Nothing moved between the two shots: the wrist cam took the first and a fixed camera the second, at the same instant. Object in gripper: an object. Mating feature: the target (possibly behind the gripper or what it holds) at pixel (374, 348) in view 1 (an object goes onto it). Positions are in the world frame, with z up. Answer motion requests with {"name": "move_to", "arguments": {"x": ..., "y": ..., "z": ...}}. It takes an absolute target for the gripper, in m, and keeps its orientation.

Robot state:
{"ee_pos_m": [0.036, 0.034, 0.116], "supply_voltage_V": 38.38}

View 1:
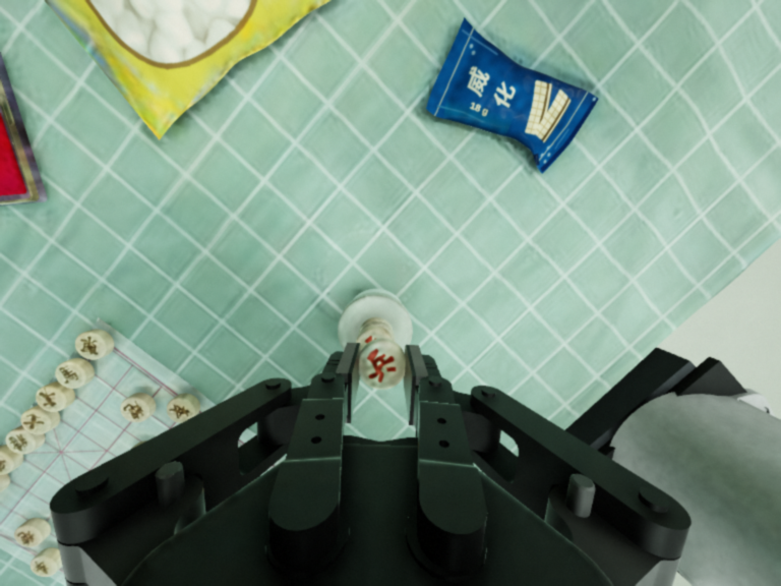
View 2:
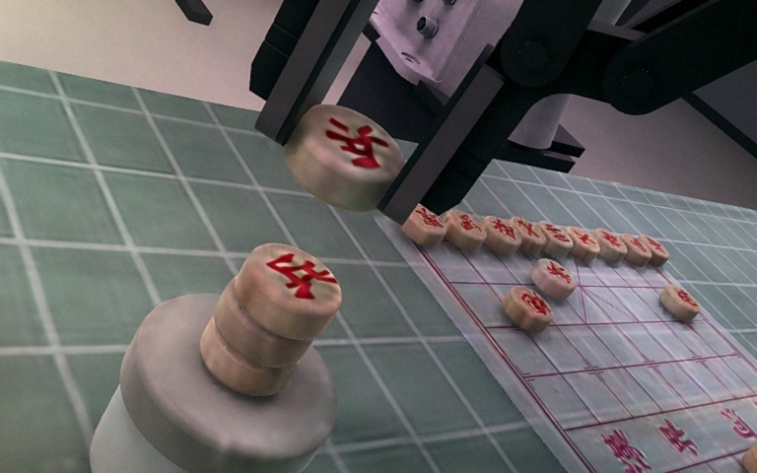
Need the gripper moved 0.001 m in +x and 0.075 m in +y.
{"name": "move_to", "arguments": {"x": 0.037, "y": 0.109, "z": 0.116}}
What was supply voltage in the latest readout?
38.38 V
